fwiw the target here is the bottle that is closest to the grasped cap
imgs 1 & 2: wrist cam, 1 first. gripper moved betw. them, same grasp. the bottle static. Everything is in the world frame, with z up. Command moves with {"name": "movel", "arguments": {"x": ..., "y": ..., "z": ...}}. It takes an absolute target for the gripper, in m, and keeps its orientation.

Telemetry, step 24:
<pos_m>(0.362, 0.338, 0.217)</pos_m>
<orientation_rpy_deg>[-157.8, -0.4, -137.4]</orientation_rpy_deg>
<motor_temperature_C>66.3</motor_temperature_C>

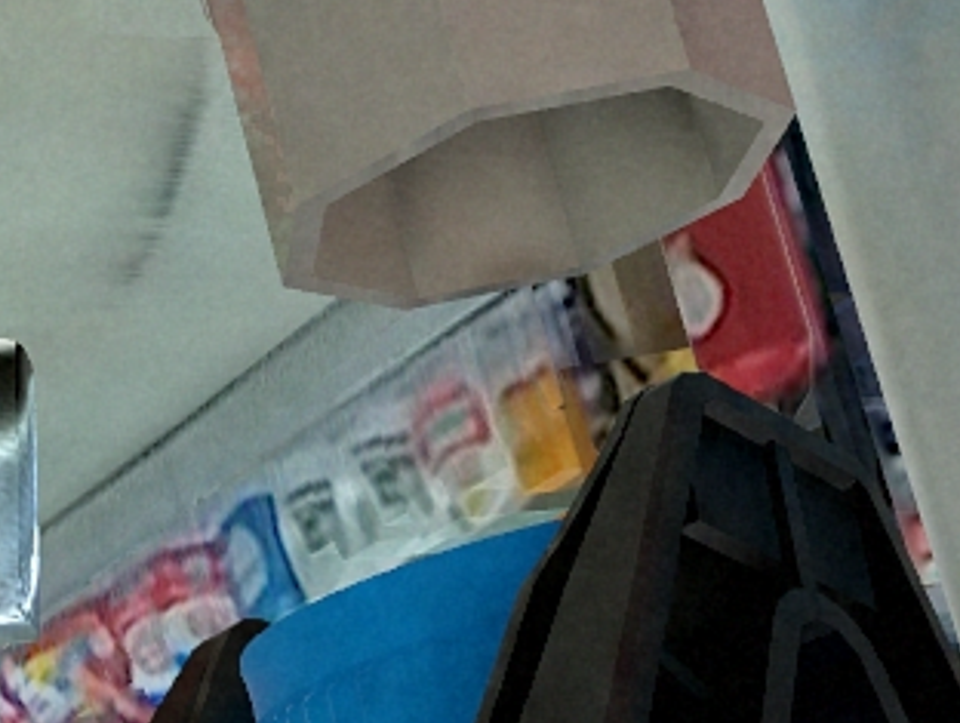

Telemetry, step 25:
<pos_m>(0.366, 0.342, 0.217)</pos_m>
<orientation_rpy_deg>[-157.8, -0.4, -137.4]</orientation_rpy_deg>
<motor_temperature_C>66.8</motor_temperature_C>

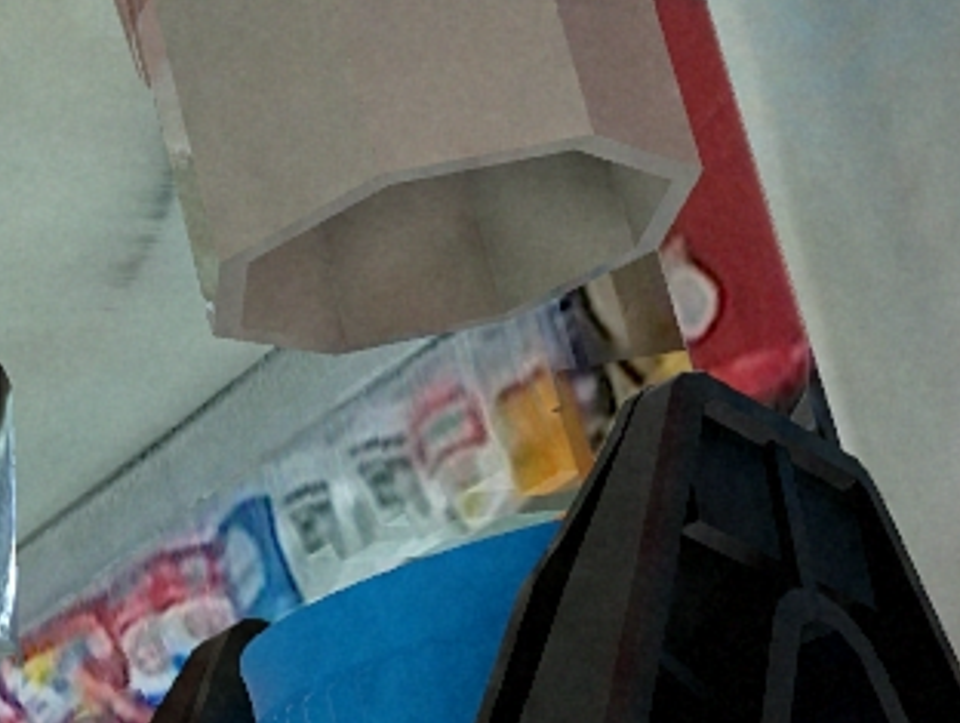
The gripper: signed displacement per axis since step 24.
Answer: (0.004, 0.004, 0.000)
